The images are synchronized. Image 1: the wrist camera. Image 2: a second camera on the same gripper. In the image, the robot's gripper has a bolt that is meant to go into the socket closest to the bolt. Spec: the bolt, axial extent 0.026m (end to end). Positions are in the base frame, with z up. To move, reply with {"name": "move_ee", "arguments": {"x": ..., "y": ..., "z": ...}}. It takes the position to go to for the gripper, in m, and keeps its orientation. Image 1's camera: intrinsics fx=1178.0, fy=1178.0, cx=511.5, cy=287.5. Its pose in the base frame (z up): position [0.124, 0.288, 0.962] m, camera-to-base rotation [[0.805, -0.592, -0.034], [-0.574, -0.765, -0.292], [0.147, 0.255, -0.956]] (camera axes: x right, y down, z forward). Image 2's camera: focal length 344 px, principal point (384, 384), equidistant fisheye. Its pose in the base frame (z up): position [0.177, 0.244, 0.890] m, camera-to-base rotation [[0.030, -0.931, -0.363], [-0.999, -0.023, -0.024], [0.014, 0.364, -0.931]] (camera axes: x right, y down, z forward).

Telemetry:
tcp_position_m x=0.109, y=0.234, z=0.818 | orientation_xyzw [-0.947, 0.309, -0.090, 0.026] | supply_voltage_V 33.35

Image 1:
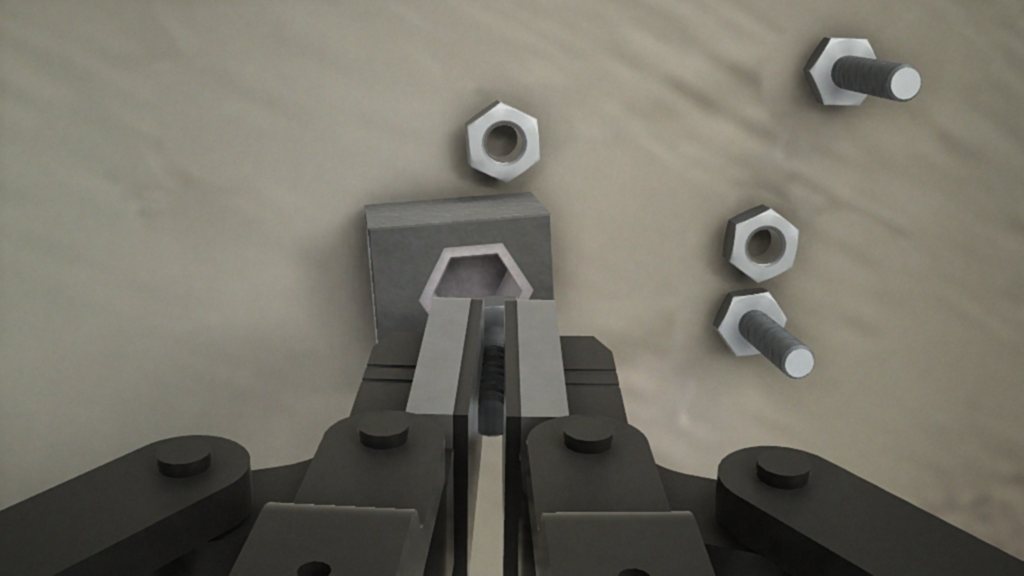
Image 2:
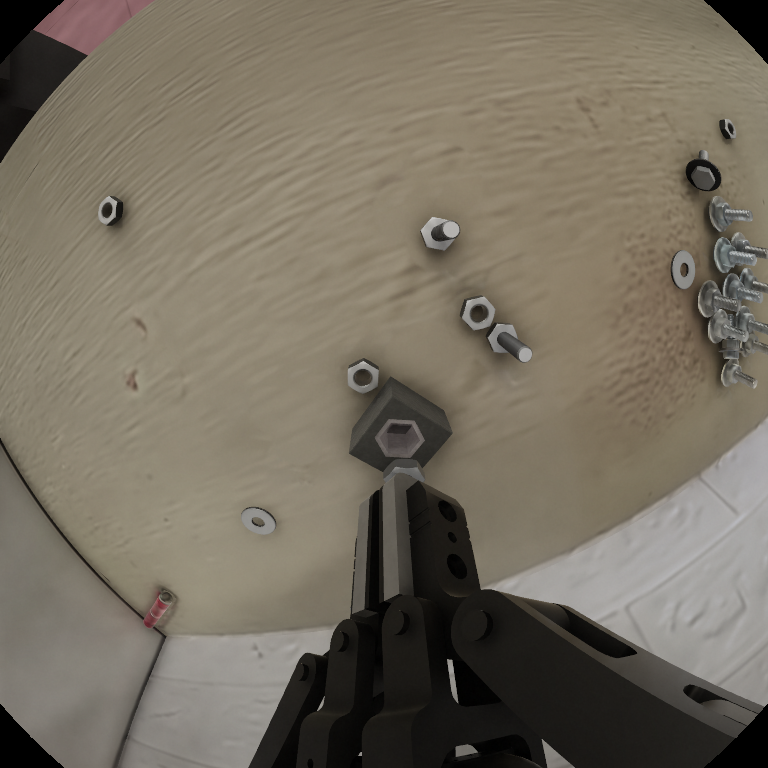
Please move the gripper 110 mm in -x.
{"name": "move_ee", "arguments": {"x": -0.001, "y": 0.234, "z": 0.818}}
